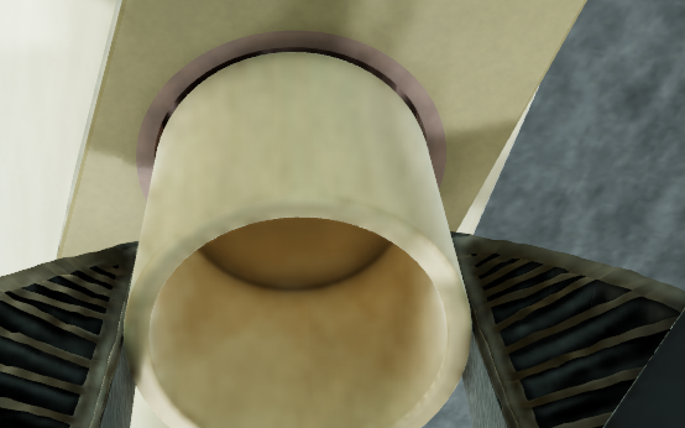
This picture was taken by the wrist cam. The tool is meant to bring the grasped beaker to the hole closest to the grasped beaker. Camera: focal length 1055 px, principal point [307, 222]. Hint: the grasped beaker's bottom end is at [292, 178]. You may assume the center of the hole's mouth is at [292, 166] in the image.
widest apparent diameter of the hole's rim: 274 px
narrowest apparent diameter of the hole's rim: 218 px
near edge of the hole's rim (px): [286, 47]
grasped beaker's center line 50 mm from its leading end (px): [297, 321]
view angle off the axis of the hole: 37°
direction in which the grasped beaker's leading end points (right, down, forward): [-0.03, -0.53, 0.85]
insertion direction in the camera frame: [-0.04, -0.65, 0.76]
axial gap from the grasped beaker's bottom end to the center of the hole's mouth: 0.5 cm
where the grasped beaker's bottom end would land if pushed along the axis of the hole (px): [291, 163]
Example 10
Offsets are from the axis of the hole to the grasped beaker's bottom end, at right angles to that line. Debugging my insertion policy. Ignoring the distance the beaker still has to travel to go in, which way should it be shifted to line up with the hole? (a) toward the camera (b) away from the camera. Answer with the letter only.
b
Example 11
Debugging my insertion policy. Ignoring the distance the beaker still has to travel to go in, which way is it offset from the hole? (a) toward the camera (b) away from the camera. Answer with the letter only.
a
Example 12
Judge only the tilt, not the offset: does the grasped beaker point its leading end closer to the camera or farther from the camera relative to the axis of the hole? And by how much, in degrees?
farther, 9°
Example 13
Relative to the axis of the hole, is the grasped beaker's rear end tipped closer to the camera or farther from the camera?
closer
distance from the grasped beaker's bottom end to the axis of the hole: 0.1 cm
